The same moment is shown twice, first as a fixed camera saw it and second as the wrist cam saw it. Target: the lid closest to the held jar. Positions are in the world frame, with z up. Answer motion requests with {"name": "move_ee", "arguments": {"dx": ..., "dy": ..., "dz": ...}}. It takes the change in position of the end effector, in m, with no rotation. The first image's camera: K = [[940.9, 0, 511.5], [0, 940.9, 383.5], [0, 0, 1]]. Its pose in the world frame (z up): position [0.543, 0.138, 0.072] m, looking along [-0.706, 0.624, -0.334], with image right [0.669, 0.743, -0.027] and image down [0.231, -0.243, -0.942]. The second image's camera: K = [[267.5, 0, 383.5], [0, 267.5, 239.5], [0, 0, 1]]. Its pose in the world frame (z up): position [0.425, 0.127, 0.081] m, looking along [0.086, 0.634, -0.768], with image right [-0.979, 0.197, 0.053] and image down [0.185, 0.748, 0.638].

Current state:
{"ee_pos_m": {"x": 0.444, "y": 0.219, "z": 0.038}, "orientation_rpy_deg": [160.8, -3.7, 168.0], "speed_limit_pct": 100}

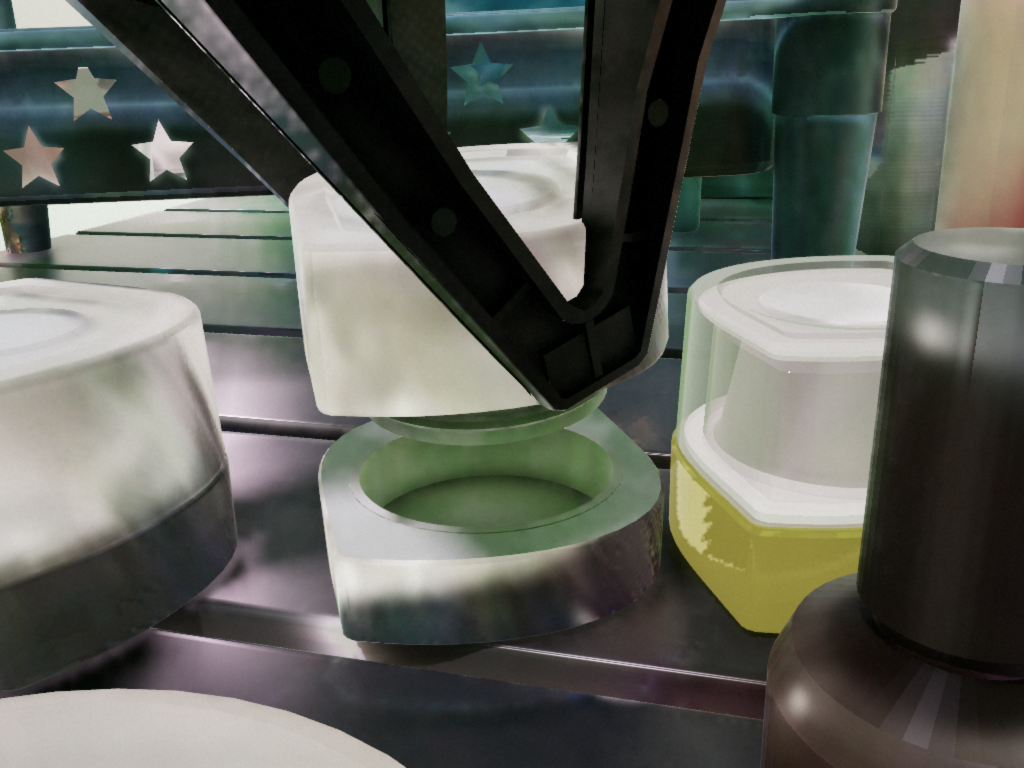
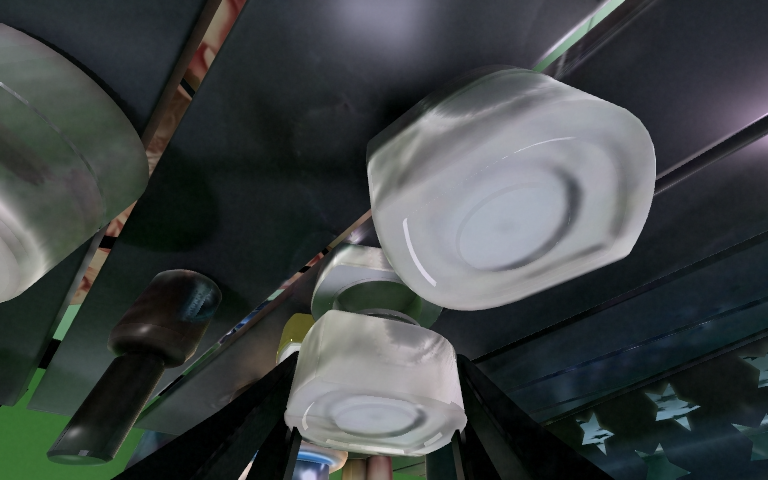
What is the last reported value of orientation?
[160.8, -3.7, 168.0]
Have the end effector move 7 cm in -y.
{"name": "move_ee", "arguments": {"dx": 0.000, "dy": -0.070, "dz": 0.000}}
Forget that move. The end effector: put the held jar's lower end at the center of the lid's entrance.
{"name": "move_ee", "arguments": {"dx": 0.000, "dy": 0.000, "dz": -0.013}}
